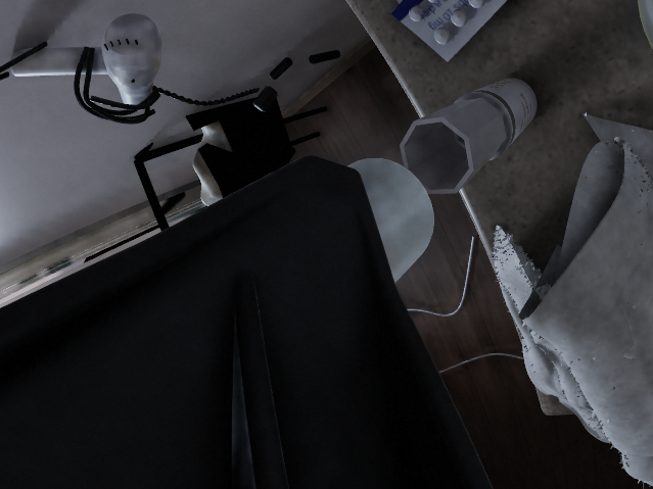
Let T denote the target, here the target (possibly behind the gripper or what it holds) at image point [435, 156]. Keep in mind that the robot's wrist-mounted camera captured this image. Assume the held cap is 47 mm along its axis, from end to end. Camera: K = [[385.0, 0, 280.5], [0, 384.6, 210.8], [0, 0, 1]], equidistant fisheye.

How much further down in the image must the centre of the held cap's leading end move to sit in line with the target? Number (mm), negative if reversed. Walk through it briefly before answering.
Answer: Leading end at [385, 210], target at [435, 156]
Gap along the axis ≈ 22.6 mm
Pushed straight on, it lands at [421, 183]
Its miss has a component of 30.1 px down in the image
Scale that way ≈ 3.05 px/mm
Offset = 30.1 / 3.05 = 9.9 mm
So: -9.9
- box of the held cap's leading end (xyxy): [340, 156, 435, 259]
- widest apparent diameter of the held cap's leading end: 110 px
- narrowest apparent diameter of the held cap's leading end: 88 px
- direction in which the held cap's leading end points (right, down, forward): [0.68, -0.36, 0.64]
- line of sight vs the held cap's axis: 37°
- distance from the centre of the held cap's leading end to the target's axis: 10.3 mm
